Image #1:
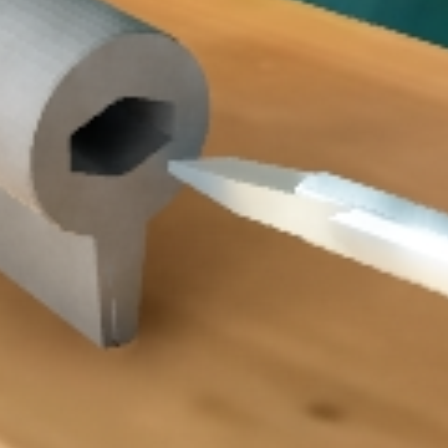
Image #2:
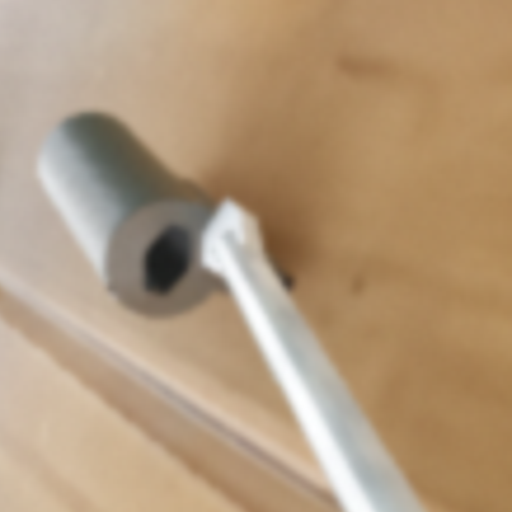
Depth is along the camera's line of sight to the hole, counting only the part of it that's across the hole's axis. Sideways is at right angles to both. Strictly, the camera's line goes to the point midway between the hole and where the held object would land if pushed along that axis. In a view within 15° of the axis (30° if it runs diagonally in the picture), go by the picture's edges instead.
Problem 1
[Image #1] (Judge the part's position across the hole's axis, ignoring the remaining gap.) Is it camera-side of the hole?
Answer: No.
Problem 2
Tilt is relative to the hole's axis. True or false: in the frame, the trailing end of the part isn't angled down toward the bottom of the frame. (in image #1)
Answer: True
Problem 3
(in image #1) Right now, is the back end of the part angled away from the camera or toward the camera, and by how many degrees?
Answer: Toward the camera, 6.1 degrees
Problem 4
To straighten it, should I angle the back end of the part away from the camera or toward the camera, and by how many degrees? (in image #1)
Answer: Away from the camera, 6.1 degrees
